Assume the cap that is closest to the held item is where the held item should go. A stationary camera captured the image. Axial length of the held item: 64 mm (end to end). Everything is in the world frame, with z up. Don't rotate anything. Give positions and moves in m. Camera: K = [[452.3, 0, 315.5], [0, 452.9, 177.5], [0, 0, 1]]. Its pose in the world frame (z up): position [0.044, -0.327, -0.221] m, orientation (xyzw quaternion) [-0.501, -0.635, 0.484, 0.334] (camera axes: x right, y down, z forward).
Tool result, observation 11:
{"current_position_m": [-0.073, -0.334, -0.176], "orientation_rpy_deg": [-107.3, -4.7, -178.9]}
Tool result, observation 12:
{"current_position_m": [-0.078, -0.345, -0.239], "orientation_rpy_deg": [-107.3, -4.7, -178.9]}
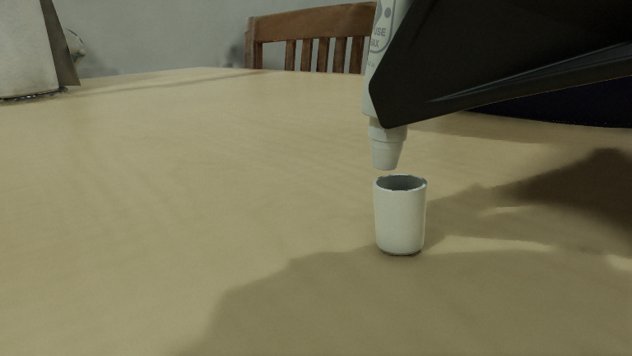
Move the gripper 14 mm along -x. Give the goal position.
[-0.092, -0.345, -0.239]
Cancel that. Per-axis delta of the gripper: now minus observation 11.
[-0.005, -0.011, -0.063]
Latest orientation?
[-107.3, -4.7, -178.9]
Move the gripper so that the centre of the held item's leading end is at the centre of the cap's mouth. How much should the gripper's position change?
[0.001, 0.004, -0.004]
